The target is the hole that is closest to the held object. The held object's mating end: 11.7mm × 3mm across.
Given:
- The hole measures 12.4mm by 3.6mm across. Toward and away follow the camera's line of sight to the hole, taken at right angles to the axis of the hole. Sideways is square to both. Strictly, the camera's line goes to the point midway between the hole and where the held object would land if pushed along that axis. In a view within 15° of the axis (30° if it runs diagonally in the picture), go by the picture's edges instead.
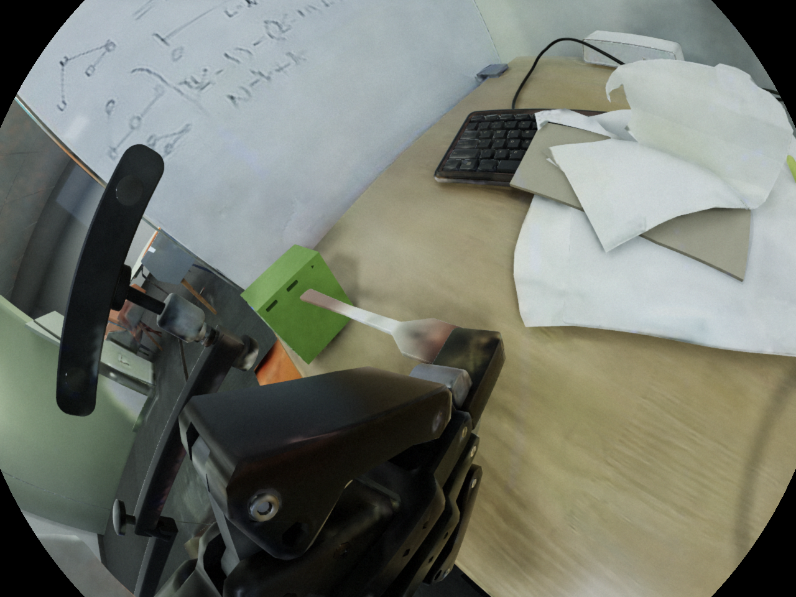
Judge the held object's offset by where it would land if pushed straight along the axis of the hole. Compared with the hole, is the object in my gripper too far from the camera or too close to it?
It's too close to the camera.

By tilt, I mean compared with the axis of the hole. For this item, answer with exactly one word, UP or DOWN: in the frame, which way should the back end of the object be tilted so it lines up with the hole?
DOWN

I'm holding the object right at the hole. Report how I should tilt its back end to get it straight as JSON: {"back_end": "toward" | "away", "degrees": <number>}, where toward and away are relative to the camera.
{"back_end": "away", "degrees": 6}

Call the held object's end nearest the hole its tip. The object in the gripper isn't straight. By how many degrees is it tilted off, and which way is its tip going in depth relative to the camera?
6°, tip away from the camera

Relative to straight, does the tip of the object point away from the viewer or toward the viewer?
away
